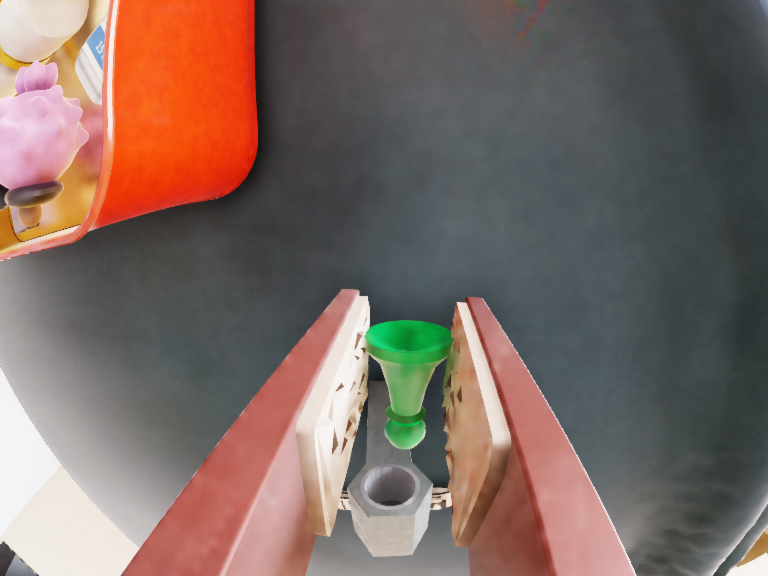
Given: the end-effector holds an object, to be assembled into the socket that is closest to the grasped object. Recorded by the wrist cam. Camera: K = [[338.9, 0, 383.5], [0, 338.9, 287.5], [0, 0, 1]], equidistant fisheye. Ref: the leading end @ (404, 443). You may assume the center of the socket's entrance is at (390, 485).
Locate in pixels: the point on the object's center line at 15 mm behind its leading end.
(407, 386)
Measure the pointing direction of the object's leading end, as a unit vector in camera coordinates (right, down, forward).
[-0.01, 0.97, 0.23]
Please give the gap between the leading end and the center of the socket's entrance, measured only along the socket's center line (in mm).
12.3
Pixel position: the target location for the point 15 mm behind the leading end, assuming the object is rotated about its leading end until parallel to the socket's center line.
(405, 392)
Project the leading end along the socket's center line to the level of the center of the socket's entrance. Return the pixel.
(403, 476)
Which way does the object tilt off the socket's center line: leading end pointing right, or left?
left
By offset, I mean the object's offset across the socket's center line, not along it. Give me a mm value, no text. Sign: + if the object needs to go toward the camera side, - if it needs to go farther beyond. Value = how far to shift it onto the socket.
2.9
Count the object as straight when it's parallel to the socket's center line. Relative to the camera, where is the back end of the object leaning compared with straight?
Away from the camera
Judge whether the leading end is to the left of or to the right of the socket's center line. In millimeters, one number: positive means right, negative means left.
3.2
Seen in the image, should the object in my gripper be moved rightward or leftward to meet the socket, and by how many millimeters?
Leftward, 3.2 mm
